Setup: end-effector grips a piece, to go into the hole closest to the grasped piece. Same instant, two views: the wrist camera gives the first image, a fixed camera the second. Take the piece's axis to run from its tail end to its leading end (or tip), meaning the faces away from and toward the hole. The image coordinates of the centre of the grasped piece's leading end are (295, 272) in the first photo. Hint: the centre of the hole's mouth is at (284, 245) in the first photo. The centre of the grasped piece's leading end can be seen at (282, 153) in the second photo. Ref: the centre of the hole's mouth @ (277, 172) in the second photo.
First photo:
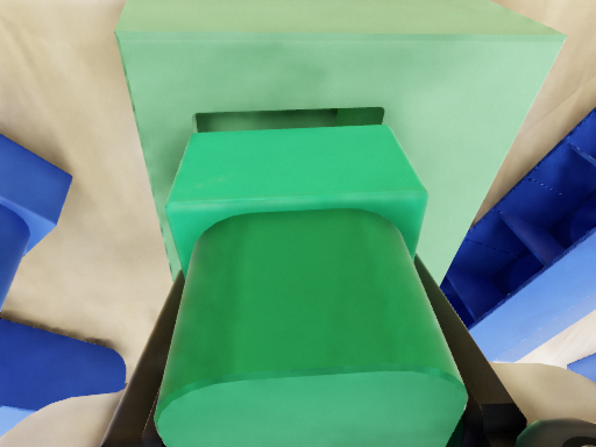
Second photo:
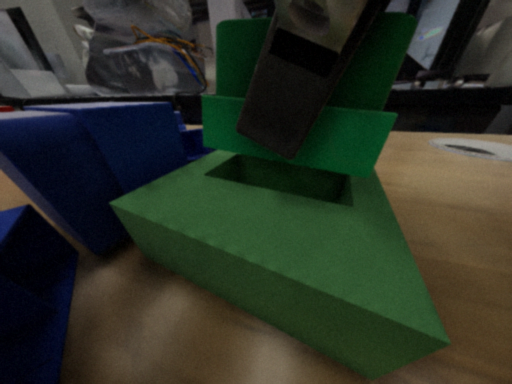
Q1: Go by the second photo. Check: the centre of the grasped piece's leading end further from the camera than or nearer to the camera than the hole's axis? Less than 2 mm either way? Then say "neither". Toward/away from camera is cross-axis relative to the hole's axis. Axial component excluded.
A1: neither
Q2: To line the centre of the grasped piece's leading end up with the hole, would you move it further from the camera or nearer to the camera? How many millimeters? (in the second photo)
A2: 1 mm further
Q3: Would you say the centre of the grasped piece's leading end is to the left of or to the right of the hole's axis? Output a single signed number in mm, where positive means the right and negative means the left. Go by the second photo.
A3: 2
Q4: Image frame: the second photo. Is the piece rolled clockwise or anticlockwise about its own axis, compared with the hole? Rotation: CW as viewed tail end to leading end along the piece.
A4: Anticlockwise
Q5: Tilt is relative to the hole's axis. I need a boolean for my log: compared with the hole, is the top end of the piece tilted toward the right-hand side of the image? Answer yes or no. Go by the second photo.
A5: yes
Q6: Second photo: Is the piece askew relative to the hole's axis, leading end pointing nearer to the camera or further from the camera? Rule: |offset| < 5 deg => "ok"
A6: Nearer
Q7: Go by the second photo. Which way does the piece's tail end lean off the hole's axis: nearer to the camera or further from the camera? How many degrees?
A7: 8 deg further
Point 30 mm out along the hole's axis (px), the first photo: (317, 370)
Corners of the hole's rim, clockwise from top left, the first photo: (190, 112), (386, 106), (335, 317), (218, 334)
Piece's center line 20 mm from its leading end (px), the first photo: (302, 360)
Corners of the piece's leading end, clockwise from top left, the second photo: (202, 146), (235, 139), (350, 159), (369, 179)
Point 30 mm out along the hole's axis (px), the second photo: (281, 102)
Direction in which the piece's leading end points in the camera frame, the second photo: [-0.11, 0.89, 0.44]
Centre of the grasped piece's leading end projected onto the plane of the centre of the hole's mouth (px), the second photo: (280, 173)
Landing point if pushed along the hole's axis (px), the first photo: (286, 238)
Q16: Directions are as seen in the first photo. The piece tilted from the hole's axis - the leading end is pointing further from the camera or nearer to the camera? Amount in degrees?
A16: 6 deg further
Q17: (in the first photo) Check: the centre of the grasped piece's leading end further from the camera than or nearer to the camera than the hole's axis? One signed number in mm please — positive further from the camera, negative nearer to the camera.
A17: -2
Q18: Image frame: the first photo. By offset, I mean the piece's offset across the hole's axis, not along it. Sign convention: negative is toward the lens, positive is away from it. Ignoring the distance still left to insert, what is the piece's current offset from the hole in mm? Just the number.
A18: -2
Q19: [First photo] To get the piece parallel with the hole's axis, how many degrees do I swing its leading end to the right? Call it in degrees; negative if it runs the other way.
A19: -8
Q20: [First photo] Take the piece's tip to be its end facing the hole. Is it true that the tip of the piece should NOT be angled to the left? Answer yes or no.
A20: no
